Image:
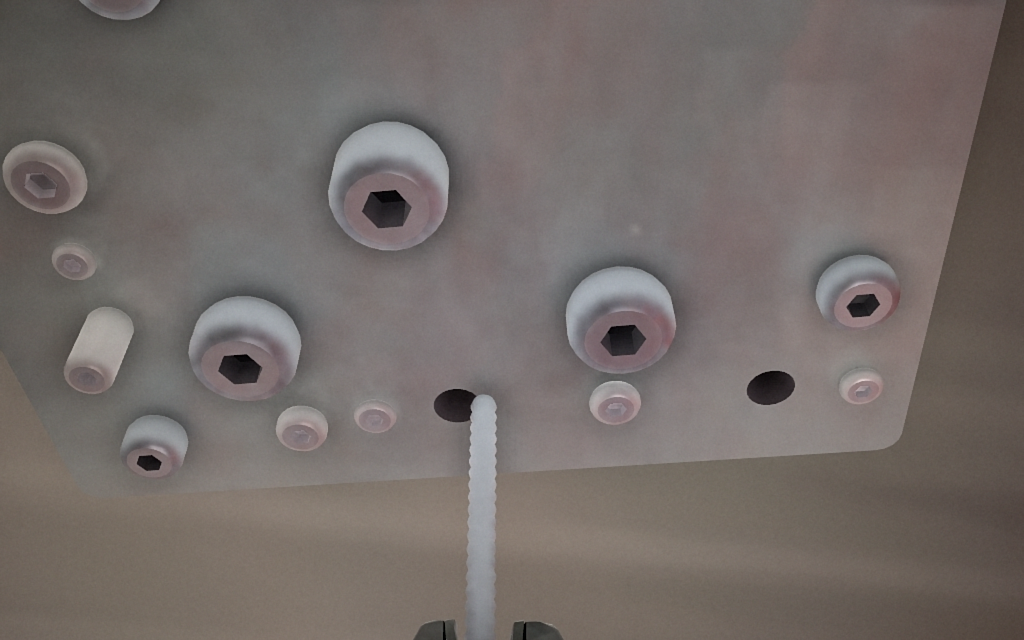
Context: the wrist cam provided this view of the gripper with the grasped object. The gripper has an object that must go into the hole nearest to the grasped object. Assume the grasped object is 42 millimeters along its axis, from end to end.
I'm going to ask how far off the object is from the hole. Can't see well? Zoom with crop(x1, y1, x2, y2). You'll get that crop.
crop(270, 270, 640, 640)
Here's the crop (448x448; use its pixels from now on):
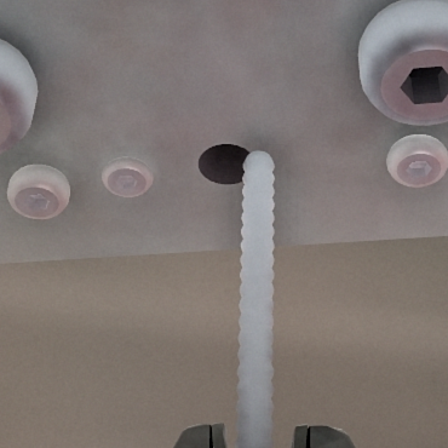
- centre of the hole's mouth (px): (226, 164)
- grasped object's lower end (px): (258, 160)
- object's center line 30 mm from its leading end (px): (255, 402)
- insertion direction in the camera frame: [-0.02, -0.65, 0.76]
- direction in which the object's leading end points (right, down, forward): [-0.01, -0.63, 0.77]
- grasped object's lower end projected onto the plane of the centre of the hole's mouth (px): (258, 149)
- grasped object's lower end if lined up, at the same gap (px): (226, 175)

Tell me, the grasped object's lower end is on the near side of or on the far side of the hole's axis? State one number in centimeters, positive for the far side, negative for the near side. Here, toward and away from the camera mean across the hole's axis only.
-0.2

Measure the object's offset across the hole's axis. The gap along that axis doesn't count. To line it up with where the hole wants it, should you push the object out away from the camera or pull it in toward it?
Push out

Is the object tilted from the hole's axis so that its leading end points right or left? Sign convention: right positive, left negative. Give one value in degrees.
0

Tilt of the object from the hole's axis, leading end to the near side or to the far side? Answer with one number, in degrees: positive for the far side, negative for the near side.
+1

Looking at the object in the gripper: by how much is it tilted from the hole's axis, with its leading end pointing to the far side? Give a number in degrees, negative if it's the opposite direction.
+1
